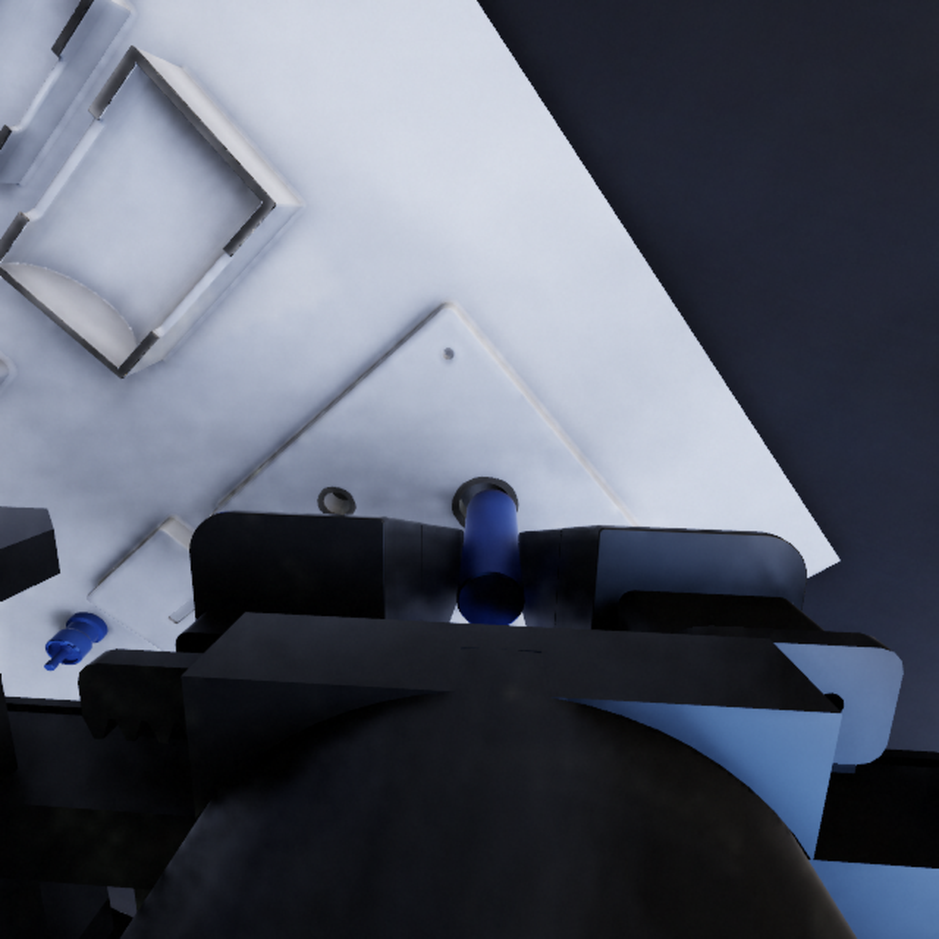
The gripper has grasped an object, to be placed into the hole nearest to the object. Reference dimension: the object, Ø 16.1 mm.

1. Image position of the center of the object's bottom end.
[491, 511]
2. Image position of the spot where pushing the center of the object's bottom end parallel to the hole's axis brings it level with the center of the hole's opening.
[491, 507]
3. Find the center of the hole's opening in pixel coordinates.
[485, 505]
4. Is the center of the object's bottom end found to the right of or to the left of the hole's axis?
right
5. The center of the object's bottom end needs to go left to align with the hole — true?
yes
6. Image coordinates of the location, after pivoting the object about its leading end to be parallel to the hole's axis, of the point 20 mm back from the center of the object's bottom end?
[492, 547]
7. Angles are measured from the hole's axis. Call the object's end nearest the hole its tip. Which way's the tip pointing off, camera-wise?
Away from the camera.
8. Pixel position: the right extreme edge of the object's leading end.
[516, 511]
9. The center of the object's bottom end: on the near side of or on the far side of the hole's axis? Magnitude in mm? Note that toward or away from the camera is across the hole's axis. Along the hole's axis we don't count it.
0.6 mm to the far side
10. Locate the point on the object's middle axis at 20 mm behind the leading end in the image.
[491, 541]
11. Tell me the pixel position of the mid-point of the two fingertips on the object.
[495, 545]
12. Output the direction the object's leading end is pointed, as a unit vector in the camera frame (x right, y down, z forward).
[0.04, -0.35, 0.93]
